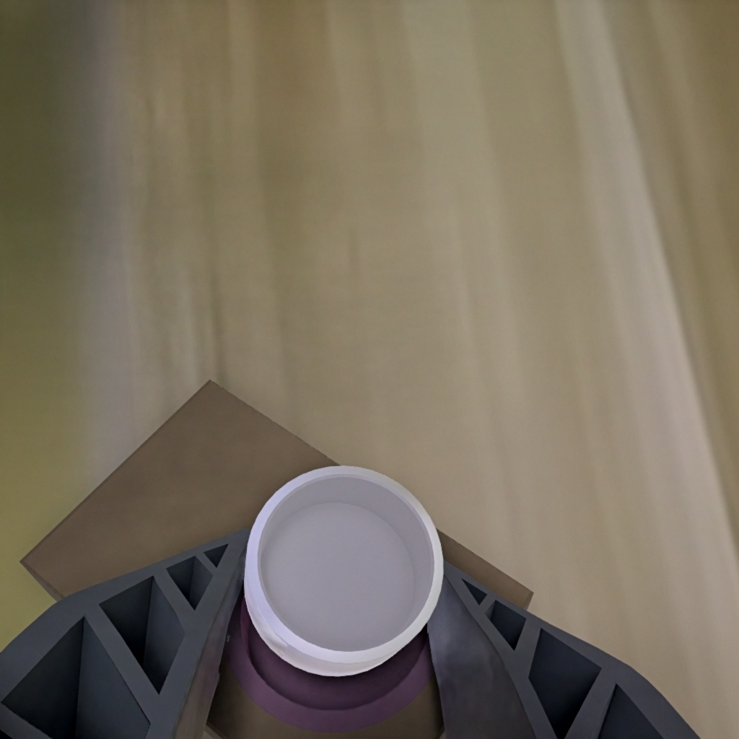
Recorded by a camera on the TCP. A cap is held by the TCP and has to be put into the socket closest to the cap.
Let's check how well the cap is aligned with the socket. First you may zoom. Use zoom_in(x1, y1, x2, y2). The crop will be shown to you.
zoom_in(160, 319, 580, 739)
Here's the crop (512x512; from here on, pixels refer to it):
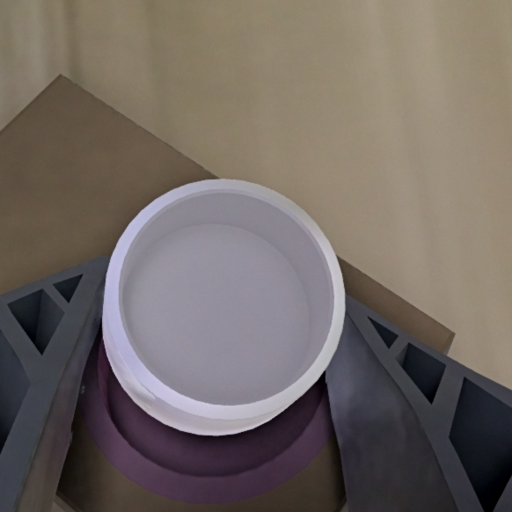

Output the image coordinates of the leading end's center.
(212, 320)

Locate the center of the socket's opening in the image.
(213, 355)

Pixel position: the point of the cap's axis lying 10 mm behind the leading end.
(223, 300)

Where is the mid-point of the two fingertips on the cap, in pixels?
(218, 288)

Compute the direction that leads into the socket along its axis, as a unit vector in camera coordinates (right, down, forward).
[0.02, 0.59, 0.81]

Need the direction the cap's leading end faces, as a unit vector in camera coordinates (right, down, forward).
[-0.16, 0.46, 0.88]

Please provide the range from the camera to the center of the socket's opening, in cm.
13.4 cm

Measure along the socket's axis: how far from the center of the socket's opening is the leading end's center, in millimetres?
6.2 mm

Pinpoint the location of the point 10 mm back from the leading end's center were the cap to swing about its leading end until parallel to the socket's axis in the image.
(208, 288)

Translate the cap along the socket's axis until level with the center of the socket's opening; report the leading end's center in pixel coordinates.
(215, 338)

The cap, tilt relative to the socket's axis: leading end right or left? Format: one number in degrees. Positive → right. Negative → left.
-9

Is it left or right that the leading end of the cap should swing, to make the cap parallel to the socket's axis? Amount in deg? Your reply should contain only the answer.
9 degrees right

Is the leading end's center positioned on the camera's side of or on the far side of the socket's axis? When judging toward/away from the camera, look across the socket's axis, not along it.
Far side

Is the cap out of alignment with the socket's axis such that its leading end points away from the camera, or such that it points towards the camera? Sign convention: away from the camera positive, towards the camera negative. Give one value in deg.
10

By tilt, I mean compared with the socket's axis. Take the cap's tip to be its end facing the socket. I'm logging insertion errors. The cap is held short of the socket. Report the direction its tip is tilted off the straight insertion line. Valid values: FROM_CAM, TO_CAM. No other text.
FROM_CAM
